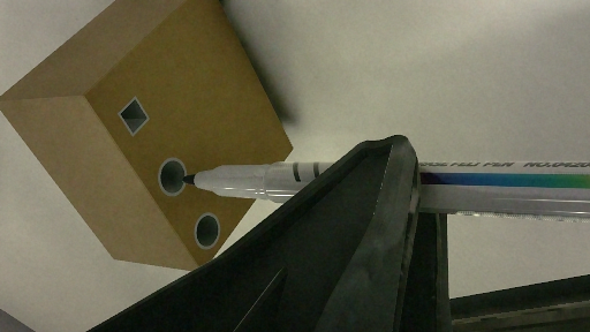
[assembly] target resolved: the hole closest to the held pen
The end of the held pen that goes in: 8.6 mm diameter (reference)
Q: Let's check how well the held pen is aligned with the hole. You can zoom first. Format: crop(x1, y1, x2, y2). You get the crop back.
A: crop(140, 100, 280, 240)
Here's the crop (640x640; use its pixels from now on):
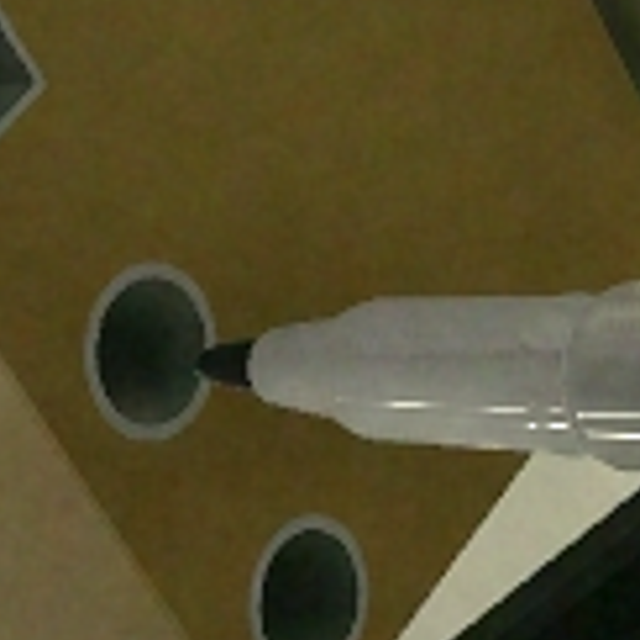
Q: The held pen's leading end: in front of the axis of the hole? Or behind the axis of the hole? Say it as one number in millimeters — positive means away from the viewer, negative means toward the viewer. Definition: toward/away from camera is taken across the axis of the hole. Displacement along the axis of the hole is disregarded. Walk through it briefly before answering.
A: Leading end at (202, 363), hole at (152, 351)
Gap along the axis ≈ 4.2 mm
Pushed straight in, it lands at (154, 361)
Its miss has a component of 2.8 px away from the viewer
Scale that way ≈ 11.97 px/mm
Offset = 2.8 / 11.97 = 0.2 mm
Answer: 0.2
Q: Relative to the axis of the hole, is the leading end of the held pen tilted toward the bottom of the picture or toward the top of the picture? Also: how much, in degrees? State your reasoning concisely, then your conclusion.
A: Leading end at (202, 363)
30 mm back along its center line: (546, 374)
If it were straight, that would be at (578, 379)
The difference has a component of 3.7 px toward the top of the picture
At about 18.21 px/mm, that's 3.7 / 18.21 = 0.2 mm
Its tail end leans asin(0.2 / 30) = 0° that way
Answer: 0 degrees
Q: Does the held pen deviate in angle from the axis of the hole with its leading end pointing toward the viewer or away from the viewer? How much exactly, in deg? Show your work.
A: If it were straight, the held pen would be seen about 44° from end-on
It's seen about 39° from end-on
Its tail end leans 44 - 39 = 5° toward the viewer, so its leading end points away from the viewer
Answer: Away, 5 degrees
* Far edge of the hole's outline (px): (206, 353)
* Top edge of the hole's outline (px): (155, 276)
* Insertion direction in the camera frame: [-0.79, -0.02, 0.61]
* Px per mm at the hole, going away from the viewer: 12.0
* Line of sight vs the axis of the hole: 43 degrees
